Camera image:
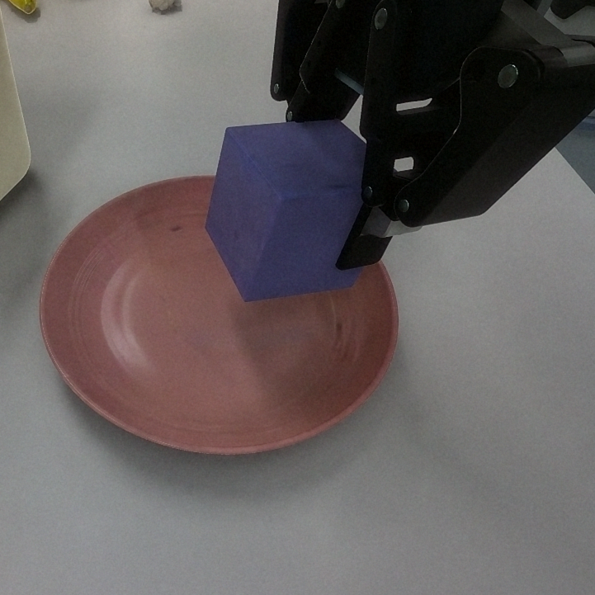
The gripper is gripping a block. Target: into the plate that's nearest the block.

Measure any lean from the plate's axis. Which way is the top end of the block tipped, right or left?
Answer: It's tipped right.
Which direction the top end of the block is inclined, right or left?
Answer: It is inclined to the right.
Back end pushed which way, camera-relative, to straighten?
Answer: Toward the camera.
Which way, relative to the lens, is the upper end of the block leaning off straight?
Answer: Away from the lens
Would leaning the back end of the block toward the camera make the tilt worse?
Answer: No
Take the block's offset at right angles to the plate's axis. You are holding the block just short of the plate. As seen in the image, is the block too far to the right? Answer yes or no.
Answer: Yes
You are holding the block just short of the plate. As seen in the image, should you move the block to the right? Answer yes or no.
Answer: No
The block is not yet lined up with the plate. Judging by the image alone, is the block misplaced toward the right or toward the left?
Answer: Toward the right
